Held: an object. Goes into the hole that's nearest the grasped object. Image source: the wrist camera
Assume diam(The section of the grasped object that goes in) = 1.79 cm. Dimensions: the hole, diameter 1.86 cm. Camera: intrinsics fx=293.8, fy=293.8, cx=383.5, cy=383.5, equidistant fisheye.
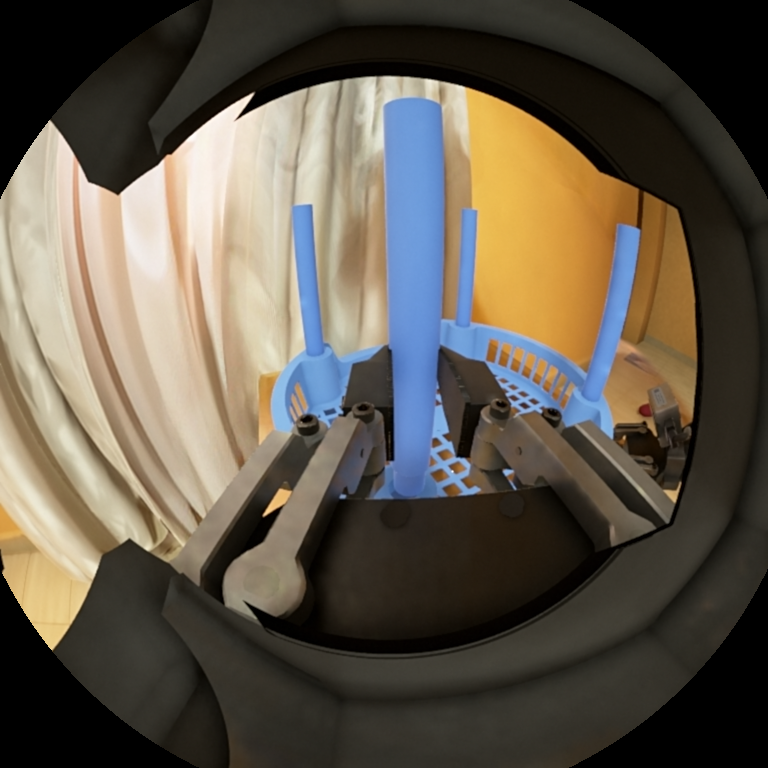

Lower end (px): (409, 485)
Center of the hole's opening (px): (404, 488)
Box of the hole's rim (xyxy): [388, 476, 420, 500]
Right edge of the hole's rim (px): (420, 488)
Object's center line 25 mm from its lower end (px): (410, 456)
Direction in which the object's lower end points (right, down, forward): [0.03, 0.86, 0.51]
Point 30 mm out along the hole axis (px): (405, 451)
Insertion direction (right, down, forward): [0.02, 0.86, 0.51]

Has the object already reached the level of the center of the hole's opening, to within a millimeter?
Yes
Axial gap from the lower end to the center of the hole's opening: 0.3 mm
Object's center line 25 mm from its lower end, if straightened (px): (410, 456)
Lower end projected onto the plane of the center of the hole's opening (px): (409, 485)

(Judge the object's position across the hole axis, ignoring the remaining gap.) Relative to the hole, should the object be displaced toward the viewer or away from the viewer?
Toward the viewer

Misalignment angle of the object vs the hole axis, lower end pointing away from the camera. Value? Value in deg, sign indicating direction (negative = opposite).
0

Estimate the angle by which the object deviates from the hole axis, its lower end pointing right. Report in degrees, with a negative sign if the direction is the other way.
1

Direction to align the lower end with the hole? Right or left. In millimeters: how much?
2.8 mm left

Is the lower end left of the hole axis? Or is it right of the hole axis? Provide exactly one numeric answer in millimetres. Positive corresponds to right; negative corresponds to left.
2.8
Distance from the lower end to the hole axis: 3.4 mm
